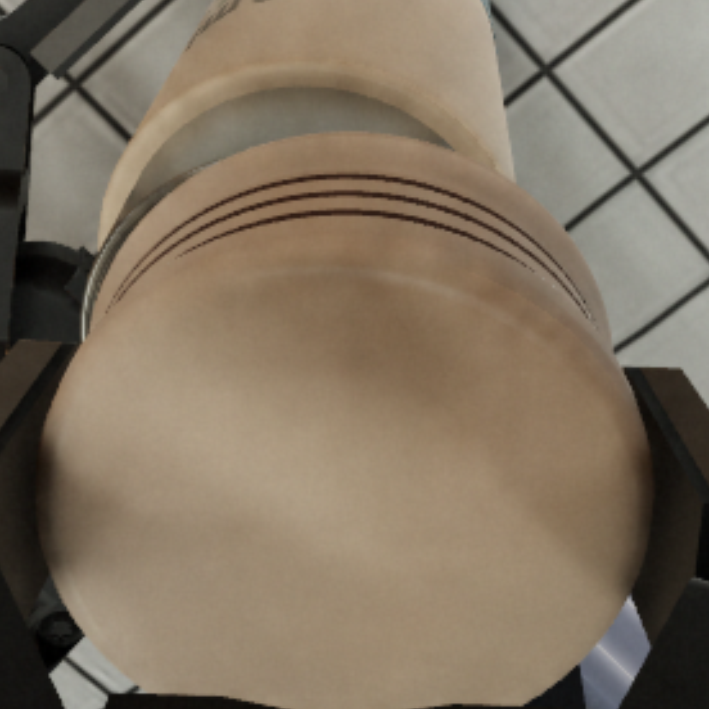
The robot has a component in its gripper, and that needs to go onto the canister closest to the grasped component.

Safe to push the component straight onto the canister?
Not yet. Swing the component's tail end 2° left, pivoting on its leading end. Shift the component 8 mm left and 3 mm away from the camera. Then guide it straight on.
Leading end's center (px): (351, 371)
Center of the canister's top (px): (294, 351)
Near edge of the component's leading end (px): (389, 132)
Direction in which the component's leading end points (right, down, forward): [-0.02, -0.38, 0.92]
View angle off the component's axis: 32°
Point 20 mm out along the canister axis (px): (277, 440)
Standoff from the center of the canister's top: 8 mm
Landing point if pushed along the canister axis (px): (355, 337)
